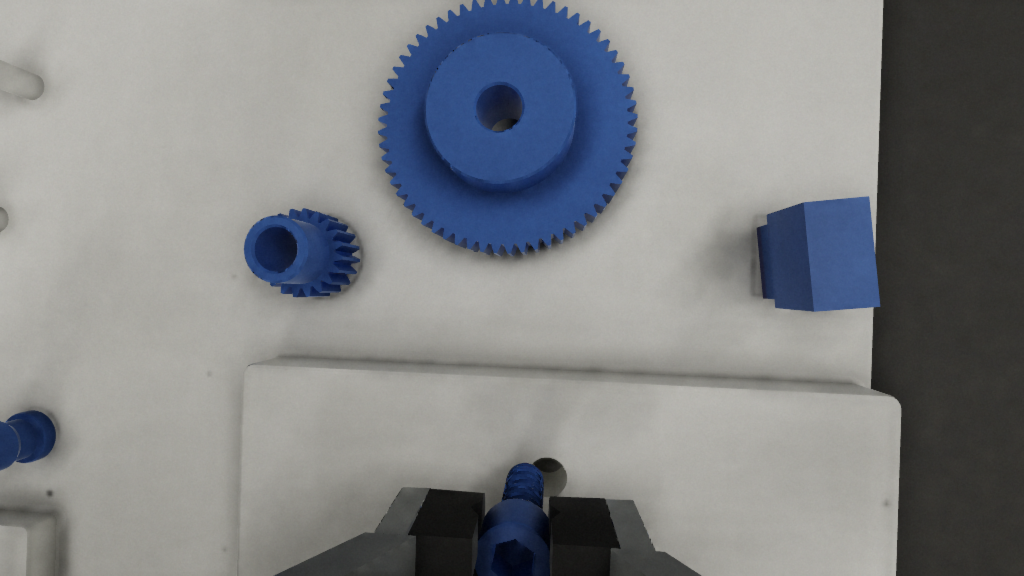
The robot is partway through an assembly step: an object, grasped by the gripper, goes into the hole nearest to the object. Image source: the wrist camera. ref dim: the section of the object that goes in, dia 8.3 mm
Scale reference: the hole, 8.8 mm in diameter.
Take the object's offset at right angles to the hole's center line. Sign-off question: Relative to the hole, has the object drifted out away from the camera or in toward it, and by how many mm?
In toward the camera, 0.6 mm
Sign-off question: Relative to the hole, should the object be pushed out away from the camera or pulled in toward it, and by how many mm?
Out away from the camera, 0.6 mm
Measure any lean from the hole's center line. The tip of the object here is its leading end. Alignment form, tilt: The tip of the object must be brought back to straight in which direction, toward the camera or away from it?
The tip must be brought back 3° away from the camera.
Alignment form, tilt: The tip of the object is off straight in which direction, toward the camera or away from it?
The tip is off straight by 3° toward the camera.
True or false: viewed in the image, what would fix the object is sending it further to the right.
True
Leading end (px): [525, 479]
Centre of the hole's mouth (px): [547, 477]
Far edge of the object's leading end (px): [523, 497]
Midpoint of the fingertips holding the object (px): [516, 528]
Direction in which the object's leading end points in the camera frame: [0.10, -0.04, 0.99]
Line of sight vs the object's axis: 25 deg
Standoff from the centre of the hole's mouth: 4.4 mm
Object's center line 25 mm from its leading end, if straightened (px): [515, 541]
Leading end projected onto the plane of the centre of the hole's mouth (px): [526, 471]
